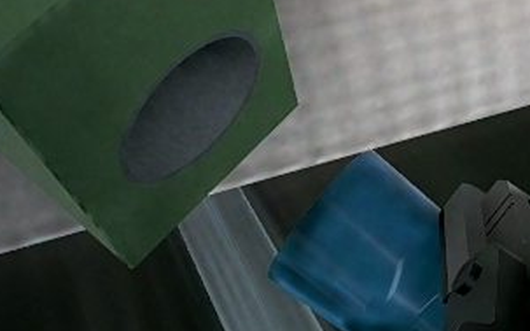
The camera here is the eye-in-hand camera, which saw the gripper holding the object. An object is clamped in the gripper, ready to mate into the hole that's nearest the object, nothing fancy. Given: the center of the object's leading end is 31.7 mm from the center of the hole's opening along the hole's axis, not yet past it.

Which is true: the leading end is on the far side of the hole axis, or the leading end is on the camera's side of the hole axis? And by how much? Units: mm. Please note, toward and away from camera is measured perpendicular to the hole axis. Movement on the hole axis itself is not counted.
Far side, 0.1 mm

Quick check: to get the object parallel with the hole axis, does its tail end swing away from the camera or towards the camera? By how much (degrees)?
Towards, 10 degrees

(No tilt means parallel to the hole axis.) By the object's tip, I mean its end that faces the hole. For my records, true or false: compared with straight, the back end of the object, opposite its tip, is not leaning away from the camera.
False
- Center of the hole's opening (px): (194,108)
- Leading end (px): (320,212)
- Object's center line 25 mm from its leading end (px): (430,300)
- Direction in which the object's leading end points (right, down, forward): [-0.79, -0.61, 0.07]
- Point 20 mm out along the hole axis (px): (272,172)
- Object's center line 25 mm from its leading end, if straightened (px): (427,300)
